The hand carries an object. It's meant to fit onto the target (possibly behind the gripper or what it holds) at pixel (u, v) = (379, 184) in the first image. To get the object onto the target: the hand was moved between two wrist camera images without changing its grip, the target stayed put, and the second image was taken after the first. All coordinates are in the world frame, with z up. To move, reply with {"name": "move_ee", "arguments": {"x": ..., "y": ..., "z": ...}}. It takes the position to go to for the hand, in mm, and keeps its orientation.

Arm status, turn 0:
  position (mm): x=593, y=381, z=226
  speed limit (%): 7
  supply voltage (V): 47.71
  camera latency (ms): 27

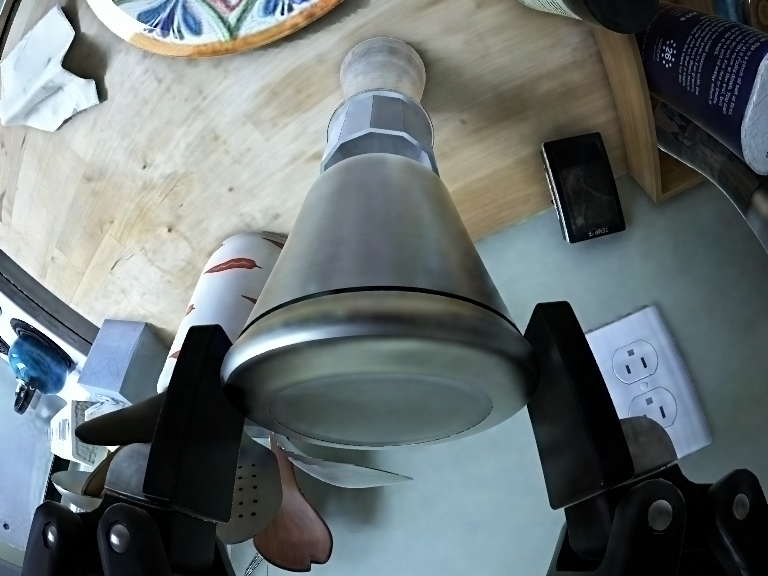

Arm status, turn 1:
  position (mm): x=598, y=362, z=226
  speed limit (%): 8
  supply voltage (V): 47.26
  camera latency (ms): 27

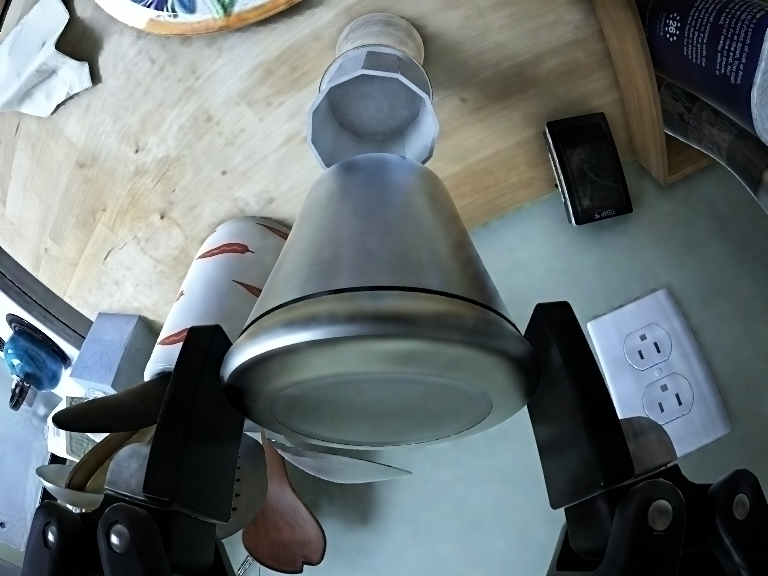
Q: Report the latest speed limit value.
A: 8%
